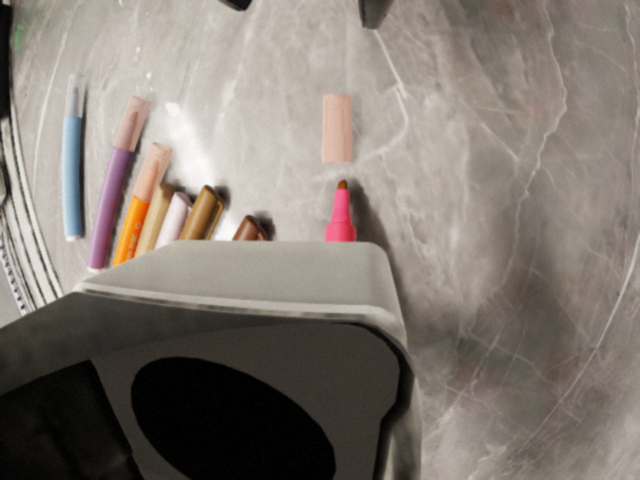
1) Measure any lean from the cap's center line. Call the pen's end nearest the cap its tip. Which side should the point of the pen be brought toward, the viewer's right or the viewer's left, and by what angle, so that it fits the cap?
The viewer's left, 2°
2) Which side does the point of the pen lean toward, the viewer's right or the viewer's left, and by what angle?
The viewer's right, 2°
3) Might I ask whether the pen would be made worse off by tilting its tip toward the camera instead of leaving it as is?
No
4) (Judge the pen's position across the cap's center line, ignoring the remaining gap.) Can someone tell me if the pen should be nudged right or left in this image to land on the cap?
It should be nudged left.
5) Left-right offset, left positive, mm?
-4 mm
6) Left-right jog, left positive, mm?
4 mm
